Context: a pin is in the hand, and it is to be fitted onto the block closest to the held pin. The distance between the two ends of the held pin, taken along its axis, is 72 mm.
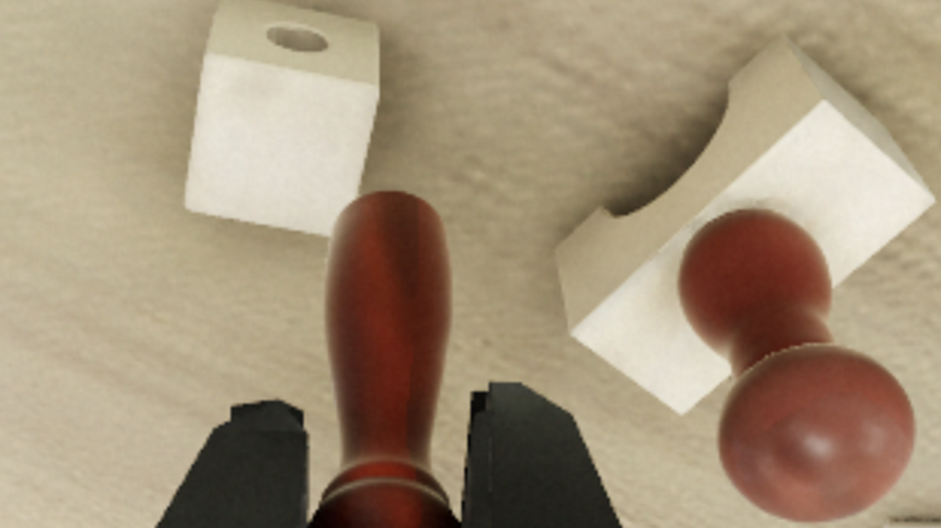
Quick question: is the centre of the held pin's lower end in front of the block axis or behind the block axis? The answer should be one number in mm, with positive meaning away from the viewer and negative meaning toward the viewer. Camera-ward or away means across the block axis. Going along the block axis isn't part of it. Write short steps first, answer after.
Leading end at (389, 235), block at (278, 152)
Gap along the axis ≈ 19.8 mm
Pushed straight on, it lands at (391, 176)
Its miss has a component of 10.5 px away from the viewer
Scale that way ≈ 5.36 px/mm
Offset = 10.5 / 5.36 = 2.0 mm
Answer: 2.0

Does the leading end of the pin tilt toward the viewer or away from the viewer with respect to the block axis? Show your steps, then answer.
If it were straight, the pin would be seen about 30° from end-on
It's seen about 35° from end-on
Its rear end leans 35 - 30 = 5° away from the viewer, so its leading end points toward the viewer
Answer: Toward

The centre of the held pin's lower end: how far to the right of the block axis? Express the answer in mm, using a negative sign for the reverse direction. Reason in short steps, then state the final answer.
Leading end at (389, 235), block at (278, 152)
Gap along the axis ≈ 19.8 mm
Pushed straight on, it lands at (391, 176)
Its miss has a component of 114.3 px to the right
Scale that way ≈ 6.02 px/mm
Offset = 114.3 / 6.02 = 19.0 mm
Answer: 19.0

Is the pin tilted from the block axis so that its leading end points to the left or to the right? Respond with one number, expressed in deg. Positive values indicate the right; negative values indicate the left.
-1
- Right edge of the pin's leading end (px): (446, 241)
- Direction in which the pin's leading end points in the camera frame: [-0.01, -0.61, 0.79]
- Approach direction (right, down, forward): [-0.01, -0.54, 0.84]
